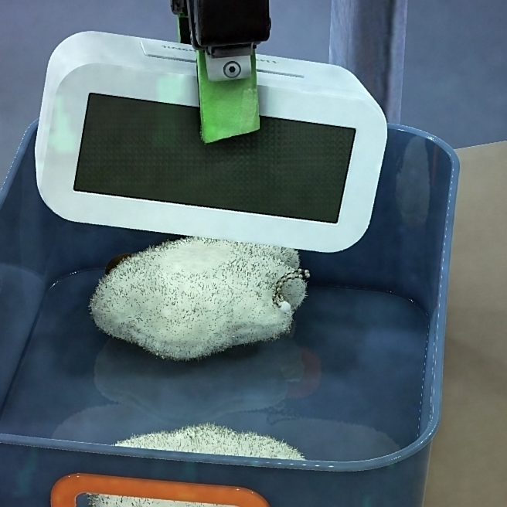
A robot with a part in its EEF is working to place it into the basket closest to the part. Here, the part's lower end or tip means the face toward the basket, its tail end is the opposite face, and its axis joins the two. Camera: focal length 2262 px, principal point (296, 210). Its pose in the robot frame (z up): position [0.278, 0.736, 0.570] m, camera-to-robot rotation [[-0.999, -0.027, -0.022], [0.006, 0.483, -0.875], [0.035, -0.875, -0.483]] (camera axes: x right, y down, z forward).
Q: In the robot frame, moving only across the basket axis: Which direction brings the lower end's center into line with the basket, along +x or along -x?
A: -x

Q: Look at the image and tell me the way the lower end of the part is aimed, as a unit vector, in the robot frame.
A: [0.15, 0.20, -0.97]

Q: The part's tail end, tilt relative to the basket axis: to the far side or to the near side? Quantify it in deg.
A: Far side, 11.4 deg

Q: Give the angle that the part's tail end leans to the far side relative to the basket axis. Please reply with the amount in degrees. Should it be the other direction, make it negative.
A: 11.4

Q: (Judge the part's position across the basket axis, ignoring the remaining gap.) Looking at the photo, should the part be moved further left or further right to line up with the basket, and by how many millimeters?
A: Further right, 7.5 mm

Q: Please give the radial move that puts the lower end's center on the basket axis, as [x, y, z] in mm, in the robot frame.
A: [-7.6, 3.6, 0.0]

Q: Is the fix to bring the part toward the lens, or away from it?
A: Toward the lens, 3.8 mm.

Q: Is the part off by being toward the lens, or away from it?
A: Away from the lens, 3.8 mm.

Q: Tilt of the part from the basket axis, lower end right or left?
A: Left

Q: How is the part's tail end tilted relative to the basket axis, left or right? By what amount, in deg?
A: Right, 8.9 deg

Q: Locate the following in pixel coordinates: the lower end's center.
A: (193, 222)

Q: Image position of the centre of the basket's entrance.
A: (211, 269)

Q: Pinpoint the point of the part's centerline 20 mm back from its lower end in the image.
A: (202, 176)

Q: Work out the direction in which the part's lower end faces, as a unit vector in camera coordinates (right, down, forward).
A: [-0.18, 0.94, 0.29]

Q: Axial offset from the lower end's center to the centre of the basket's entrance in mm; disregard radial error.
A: 20.3 mm

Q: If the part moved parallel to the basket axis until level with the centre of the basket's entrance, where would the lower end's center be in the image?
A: (193, 264)

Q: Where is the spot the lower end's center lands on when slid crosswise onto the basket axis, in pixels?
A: (211, 226)
